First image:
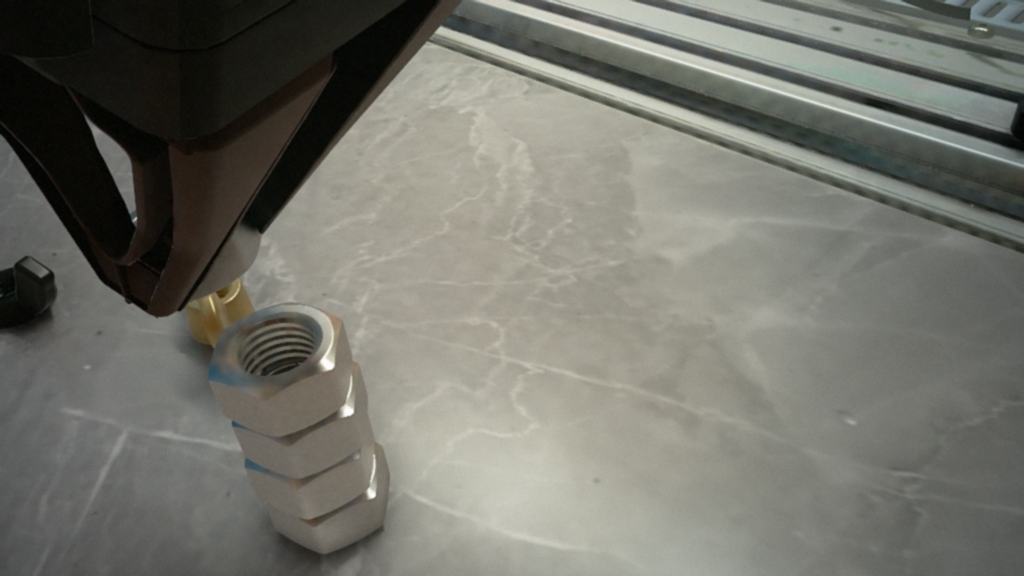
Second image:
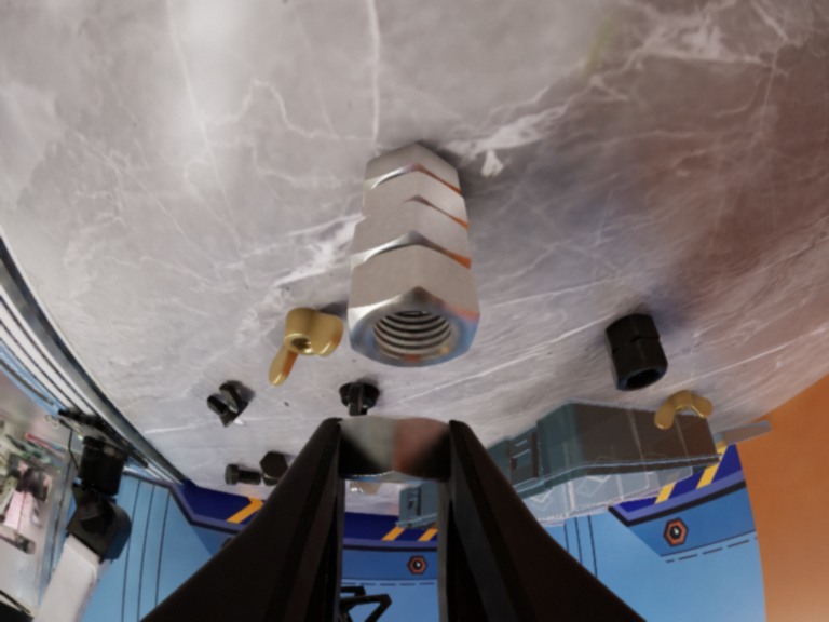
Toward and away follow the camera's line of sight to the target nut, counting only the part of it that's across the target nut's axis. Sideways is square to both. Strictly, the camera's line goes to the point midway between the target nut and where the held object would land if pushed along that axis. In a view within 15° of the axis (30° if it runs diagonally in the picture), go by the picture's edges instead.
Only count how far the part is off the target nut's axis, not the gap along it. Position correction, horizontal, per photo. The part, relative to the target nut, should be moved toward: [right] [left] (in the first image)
Right

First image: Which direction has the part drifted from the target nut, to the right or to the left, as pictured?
It has drifted to the left.

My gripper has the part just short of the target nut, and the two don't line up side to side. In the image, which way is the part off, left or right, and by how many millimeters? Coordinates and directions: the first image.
Left, 8.5 mm

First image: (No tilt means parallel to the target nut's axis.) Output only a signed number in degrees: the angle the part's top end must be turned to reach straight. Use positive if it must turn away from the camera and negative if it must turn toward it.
-8

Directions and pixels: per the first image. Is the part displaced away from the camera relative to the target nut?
Yes

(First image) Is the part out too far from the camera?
Yes

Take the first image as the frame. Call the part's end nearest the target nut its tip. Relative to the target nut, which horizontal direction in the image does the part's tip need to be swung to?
Left
